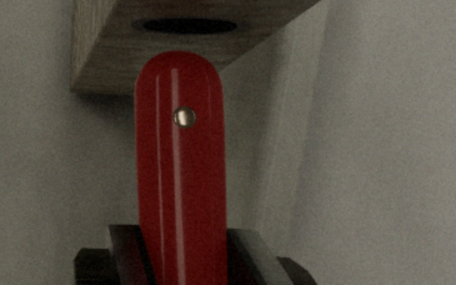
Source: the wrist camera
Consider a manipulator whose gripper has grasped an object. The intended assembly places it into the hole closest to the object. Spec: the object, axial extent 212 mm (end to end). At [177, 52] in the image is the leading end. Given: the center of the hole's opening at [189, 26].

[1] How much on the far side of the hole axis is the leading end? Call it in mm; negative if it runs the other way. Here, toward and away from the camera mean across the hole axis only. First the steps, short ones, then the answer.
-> Leading end at [177, 52], hole at [189, 26]
Gap along the axis ≈ 4.6 mm
Pushed straight in, it lands at [177, 30]
Its miss has a component of 4.1 px away from the camera
Scale that way ≈ 1.16 px/mm
Offset = 4.1 / 1.16 = 3.5 mm
Answer: 3.5
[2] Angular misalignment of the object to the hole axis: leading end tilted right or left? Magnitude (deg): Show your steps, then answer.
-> Leading end at [177, 52]
30 mm back along its center line: [181, 196]
If it were straight, that would be at [175, 198]
The difference has a component of 6.5 px right
At about 5.18 px/mm, that's 6.5 / 5.18 = 1.3 mm
Its rear end leans asin(1.3 / 30) = 2° that way, so its leading end points left
Answer: Left, 2 degrees
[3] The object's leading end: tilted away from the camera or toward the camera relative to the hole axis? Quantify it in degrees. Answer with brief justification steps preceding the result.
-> If it were straight, the object would be seen about 78° from end-on
It's seen about 69° from end-on
Its rear end leans 78 - 69 = 9° toward the camera, so its leading end points away from the camera
Answer: Away, 9 degrees
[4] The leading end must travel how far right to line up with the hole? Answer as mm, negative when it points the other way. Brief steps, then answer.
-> Leading end at [177, 52], hole at [189, 26]
Gap along the axis ≈ 4.6 mm
Pushed straight in, it lands at [177, 30]
Its miss has a component of 12.2 px left
Scale that way ≈ 5.01 px/mm
Offset = 12.2 / 5.01 = 2.4 mm
Answer: 2.4
